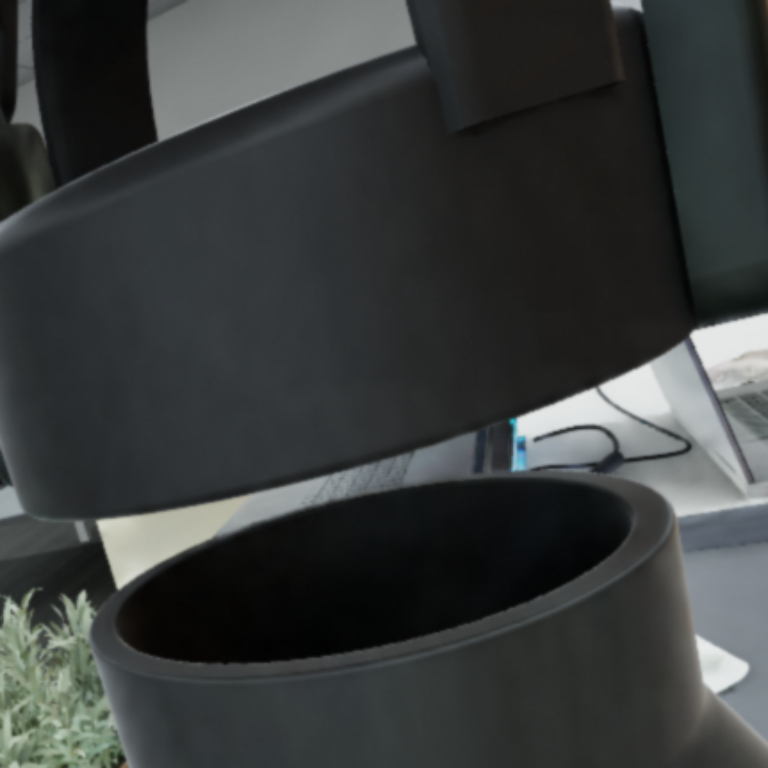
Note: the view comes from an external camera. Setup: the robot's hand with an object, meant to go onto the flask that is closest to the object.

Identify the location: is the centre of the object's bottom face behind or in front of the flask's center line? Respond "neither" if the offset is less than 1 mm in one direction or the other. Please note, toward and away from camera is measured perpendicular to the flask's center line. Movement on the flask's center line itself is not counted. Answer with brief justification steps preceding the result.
Bottom at (321, 415), flask at (348, 557)
Gap along the axis ≈ 13.3 mm
Pushed straight on, it lands at (354, 545)
Its miss has a component of 10.0 px away from the viewer
Scale that way ≈ 2.92 px/mm
Offset = 10.0 / 2.92 = 3.4 mm
Answer: behind

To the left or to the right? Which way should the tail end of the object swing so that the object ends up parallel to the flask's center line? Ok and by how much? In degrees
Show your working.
Bottom at (321, 415)
30 mm back along its center line: (237, 89)
If it were straight, that would be at (241, 87)
The difference has a component of 3.8 px to the left
At about 12.0 px/mm, that's 3.8 / 12.0 = 0.3 mm
Its tail end leans asin(0.3 / 30) = 1° that way, so its bottom points to the right
Answer: 1 deg right

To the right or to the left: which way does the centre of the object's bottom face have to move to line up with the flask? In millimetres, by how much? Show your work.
Bottom at (321, 415), flask at (348, 557)
Gap along the axis ≈ 13.3 mm
Pushed straight on, it lands at (354, 545)
Its miss has a component of 7.8 px to the right
Scale that way ≈ 10.88 px/mm
Offset = 7.8 / 10.88 = 0.7 mm
Answer: 0.7 mm left
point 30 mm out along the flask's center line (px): (270, 240)
